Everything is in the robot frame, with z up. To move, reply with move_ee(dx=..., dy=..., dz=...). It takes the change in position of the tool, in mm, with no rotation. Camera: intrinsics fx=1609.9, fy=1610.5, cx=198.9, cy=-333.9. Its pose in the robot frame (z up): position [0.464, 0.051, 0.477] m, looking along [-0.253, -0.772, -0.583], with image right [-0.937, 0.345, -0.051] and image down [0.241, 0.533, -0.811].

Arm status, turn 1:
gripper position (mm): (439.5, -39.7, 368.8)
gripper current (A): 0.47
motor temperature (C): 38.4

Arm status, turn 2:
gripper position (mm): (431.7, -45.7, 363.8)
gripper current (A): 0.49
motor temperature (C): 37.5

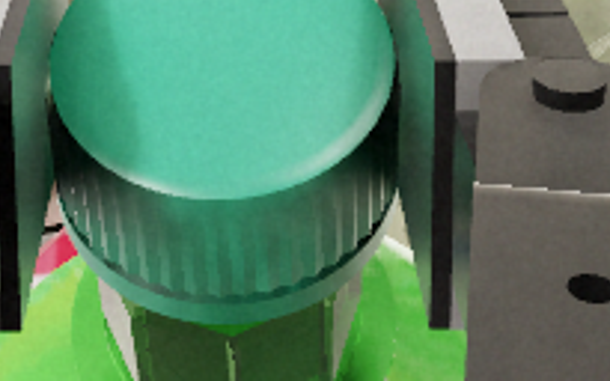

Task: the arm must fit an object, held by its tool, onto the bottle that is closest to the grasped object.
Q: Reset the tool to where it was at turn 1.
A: move_ee(dx=7.8, dy=6.0, dz=5.0)
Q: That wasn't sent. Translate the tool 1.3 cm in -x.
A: move_ee(dx=-13.0, dy=0.0, dz=0.0)
